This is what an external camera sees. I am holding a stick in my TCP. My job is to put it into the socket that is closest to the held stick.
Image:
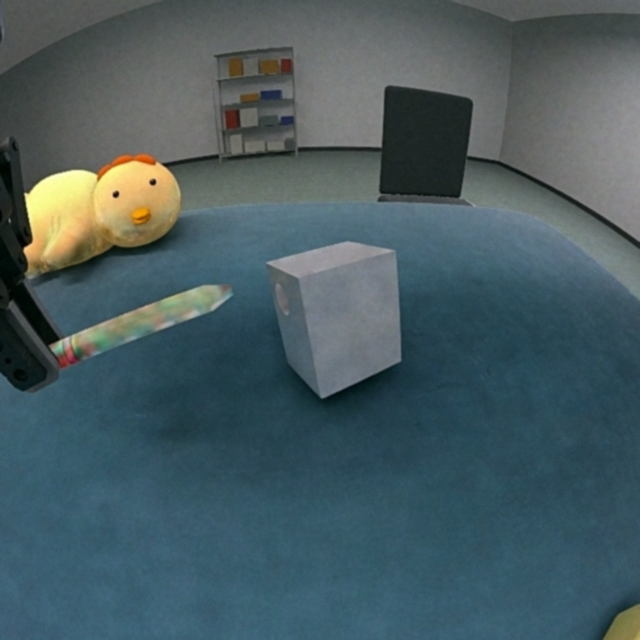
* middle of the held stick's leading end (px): (232, 289)
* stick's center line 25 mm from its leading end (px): (177, 309)
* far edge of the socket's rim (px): (277, 300)
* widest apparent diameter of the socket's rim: 33 px
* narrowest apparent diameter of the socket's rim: 10 px
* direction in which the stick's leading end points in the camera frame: [0.87, -0.33, 0.36]
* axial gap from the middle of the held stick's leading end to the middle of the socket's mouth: 21 mm
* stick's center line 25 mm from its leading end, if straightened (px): (177, 307)
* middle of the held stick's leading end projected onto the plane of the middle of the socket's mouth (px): (276, 276)

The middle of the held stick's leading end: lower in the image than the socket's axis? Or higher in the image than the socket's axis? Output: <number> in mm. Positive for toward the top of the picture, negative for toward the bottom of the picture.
11

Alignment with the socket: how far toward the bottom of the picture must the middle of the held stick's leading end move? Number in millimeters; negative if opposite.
11
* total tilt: 1 deg
